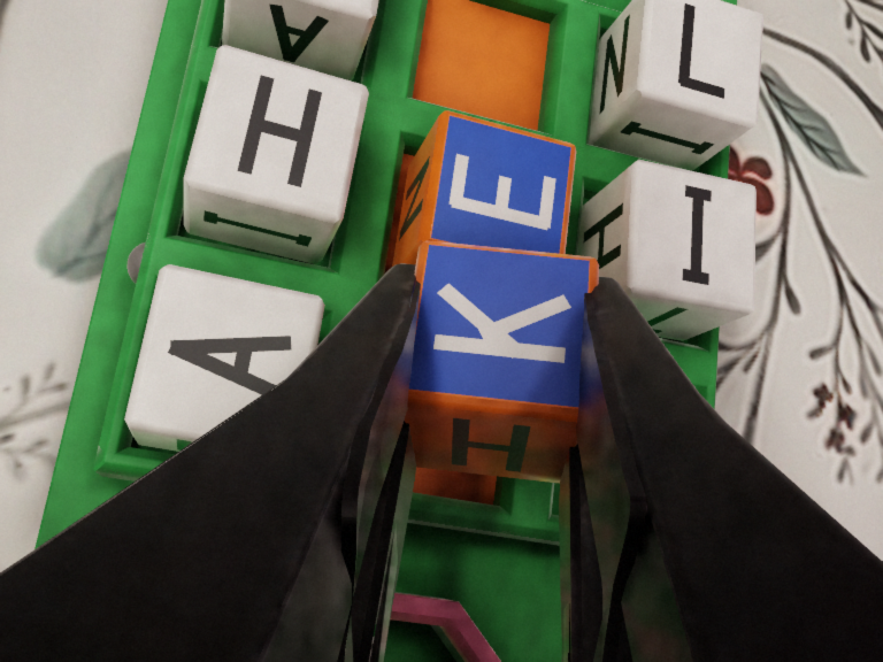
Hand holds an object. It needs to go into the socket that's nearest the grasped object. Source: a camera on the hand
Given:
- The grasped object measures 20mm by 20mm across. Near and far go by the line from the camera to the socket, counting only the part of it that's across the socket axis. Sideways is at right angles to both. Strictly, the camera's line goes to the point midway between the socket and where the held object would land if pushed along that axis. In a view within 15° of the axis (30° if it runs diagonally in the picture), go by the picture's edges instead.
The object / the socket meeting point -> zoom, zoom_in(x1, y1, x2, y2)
zoom_in(250, 170, 660, 580)
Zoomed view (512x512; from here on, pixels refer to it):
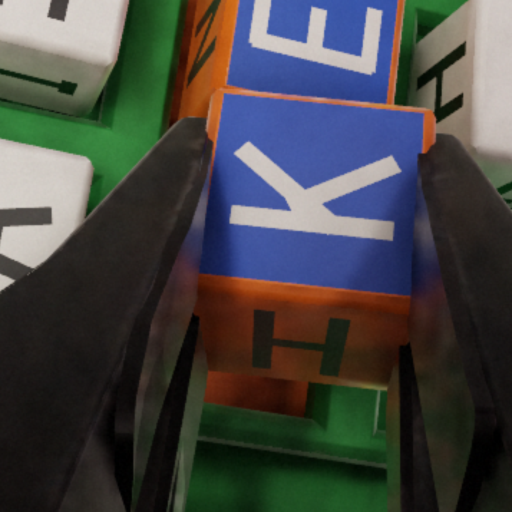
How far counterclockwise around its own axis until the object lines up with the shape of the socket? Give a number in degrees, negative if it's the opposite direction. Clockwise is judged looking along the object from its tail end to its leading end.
1
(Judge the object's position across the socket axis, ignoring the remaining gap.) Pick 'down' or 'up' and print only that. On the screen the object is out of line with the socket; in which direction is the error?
down
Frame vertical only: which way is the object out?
Toward the bottom
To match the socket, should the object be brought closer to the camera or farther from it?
Closer
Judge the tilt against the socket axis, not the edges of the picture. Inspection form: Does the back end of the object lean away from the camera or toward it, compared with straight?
The back end leans 7° toward the camera.
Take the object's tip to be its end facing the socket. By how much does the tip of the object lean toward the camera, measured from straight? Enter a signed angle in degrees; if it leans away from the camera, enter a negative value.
-7°
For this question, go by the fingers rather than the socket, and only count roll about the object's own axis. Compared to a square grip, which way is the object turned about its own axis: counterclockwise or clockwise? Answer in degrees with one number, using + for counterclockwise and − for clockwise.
-1
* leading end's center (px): (302, 288)
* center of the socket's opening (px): (238, 307)
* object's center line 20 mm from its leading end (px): (314, 189)
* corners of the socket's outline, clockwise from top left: (153, 188), (347, 227), (324, 428), (120, 395)
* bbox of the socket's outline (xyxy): [120, 188, 347, 428]
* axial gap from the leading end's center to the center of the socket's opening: 16.6 mm
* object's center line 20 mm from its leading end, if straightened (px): (379, 254)
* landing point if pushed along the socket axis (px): (256, 309)
